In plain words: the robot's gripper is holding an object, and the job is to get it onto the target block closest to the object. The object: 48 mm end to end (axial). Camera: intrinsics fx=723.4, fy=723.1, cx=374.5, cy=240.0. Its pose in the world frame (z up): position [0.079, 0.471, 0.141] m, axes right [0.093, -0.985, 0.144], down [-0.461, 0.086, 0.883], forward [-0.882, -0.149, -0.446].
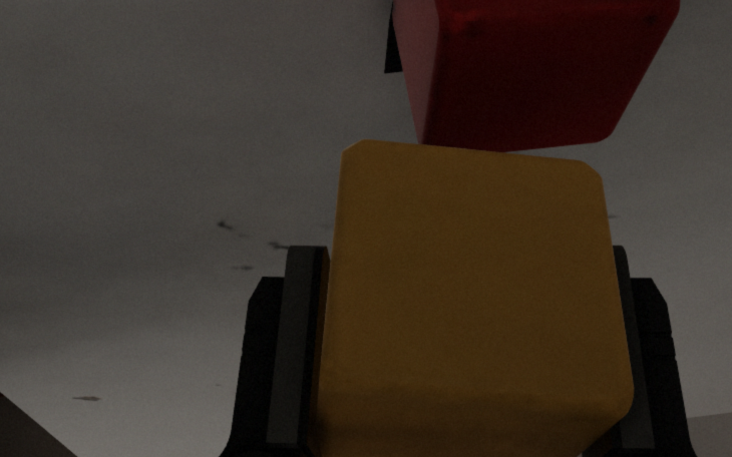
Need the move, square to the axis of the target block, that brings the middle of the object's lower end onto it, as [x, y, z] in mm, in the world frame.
[9.4, -22.7, 0.0]
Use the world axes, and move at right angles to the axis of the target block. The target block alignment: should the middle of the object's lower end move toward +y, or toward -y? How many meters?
0.0227 m -y
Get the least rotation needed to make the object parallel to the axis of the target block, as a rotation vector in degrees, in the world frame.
[12, -5, 0]
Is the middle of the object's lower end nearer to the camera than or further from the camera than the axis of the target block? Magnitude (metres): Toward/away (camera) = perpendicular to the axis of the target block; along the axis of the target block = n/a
0.0004 m further
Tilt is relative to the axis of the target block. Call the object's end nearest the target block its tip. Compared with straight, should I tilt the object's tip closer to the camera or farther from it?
Closer to the camera.
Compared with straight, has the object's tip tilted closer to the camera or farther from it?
Farther from the camera.
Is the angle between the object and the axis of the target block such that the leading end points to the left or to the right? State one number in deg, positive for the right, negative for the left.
9
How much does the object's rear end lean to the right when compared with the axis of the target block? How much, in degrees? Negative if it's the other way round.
-9
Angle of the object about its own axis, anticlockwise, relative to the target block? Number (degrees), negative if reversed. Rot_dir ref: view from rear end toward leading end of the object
-4
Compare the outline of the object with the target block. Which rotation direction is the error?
Clockwise
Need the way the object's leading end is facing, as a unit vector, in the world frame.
[-0.09, -0.20, -0.98]
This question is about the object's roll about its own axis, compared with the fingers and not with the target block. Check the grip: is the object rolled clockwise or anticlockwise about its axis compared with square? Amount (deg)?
8° clockwise
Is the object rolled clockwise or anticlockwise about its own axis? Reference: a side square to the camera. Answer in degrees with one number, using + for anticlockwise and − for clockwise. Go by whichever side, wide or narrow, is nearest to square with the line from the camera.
-11
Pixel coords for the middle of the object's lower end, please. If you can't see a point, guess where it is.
x=450, y=217
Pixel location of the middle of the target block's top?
x=539, y=93
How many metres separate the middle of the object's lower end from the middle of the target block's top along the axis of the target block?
0.0235 m
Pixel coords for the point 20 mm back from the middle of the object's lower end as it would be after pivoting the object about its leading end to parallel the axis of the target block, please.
x=470, y=306
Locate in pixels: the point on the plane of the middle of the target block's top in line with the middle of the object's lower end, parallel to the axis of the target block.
x=430, y=126
